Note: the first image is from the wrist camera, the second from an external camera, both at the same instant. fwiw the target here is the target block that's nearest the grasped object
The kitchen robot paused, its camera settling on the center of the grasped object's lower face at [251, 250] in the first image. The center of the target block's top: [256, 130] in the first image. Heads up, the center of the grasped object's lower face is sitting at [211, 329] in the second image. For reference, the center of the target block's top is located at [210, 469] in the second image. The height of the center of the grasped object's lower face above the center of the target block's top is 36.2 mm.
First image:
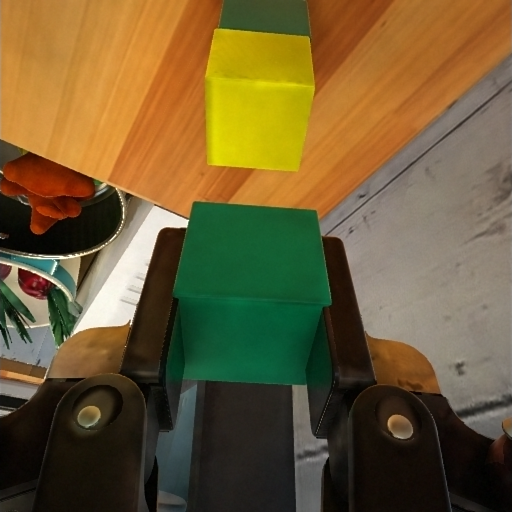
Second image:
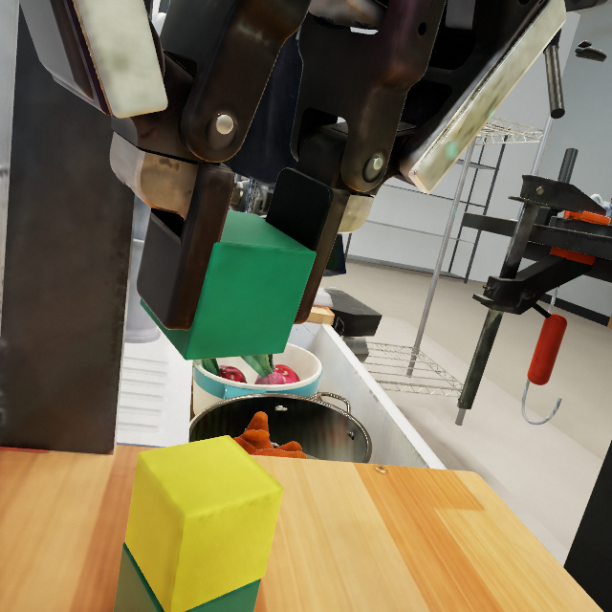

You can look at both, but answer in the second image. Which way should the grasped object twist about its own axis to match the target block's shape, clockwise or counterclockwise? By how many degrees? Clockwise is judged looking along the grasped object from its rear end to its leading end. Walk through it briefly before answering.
Across its leading end, its midline runs from [159, 330] to [256, 327]
Matched to the target block, that would run from [159, 330] to [256, 327]
So it's rolled about 0°
=> 0°

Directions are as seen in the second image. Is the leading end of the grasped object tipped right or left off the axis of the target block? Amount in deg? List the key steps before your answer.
Leading end at [211, 329]
20 mm back along its center line: [230, 260]
If it were straight, that would be at [223, 256]
The difference has a component of 7.0 px right
At about 3.96 px/mm, that's 7.0 / 3.96 = 1.8 mm
Its rear end leans asin(1.8 / 20) = 5° that way, so its leading end points left
=> 5° left

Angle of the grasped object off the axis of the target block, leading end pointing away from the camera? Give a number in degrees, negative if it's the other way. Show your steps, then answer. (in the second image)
If it were straight, the grasped object would be seen about 72° from end-on
It's seen about 65° from end-on
Its rear end leans 72 - 65 = 7° towards the camera, so its leading end points away from the camera
=> +7

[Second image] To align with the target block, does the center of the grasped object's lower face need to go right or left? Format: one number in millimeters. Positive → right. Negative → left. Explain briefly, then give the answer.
Leading end at [211, 329], target block at [210, 469]
Gap along the axis ≈ 36.2 mm
Pushed straight on, it lands at [190, 449]
Its miss has a component of 22.9 px left
Scale that way ≈ 3.67 px/mm
Offset = 22.9 / 3.67 = 6.2 mm
=> +6.2

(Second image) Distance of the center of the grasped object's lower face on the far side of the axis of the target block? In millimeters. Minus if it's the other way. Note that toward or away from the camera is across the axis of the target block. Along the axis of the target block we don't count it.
+8.5

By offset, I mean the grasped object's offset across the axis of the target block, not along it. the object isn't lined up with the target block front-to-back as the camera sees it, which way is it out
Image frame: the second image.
back, away from the camera

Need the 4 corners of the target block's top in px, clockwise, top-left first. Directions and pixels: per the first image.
[204, 77], [316, 86], [298, 172], [206, 165]

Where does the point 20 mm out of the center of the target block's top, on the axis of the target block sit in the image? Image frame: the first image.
[254, 176]

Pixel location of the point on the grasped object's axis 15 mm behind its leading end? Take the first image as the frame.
[249, 294]

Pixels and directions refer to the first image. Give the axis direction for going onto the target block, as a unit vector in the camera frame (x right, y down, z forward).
[0.03, -0.79, 0.61]

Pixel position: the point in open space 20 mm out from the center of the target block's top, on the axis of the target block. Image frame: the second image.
[223, 401]

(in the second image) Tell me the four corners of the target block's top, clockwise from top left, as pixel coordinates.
[136, 451], [229, 433], [286, 487], [185, 517]

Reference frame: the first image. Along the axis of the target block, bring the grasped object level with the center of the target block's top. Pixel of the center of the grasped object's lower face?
[255, 159]
